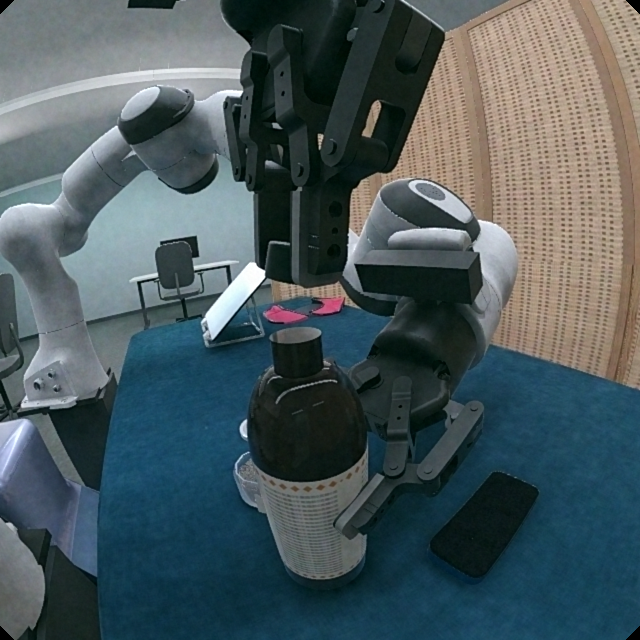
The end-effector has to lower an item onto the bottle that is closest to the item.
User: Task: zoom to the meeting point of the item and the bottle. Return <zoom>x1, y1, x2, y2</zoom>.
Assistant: <zoom>230, 260, 360, 390</zoom>
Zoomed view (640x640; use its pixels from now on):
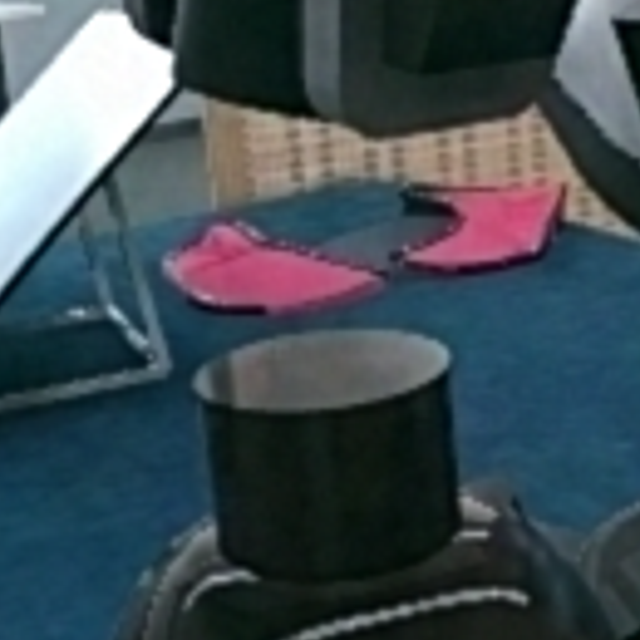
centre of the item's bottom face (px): (317, 96)
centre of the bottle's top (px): (321, 366)
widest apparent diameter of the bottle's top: 256 px
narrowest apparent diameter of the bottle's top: 78 px
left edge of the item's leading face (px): (167, 75)
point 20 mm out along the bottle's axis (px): (297, 156)
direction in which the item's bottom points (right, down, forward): [-0.17, 0.95, 0.27]
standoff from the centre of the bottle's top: 24.7 mm
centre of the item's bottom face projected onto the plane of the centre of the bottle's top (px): (345, 351)

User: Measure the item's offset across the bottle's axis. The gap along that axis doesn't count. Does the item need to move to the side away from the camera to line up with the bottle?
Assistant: No

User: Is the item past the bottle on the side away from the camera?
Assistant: Yes

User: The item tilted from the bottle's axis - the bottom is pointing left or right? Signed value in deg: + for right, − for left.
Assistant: -14.7

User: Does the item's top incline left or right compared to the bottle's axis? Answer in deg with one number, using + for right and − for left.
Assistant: 14.7

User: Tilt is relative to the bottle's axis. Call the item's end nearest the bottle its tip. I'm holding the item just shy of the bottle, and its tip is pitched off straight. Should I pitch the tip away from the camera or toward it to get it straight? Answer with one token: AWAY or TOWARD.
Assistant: TOWARD

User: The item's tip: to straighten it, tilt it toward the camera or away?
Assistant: Toward, by 1.9°.
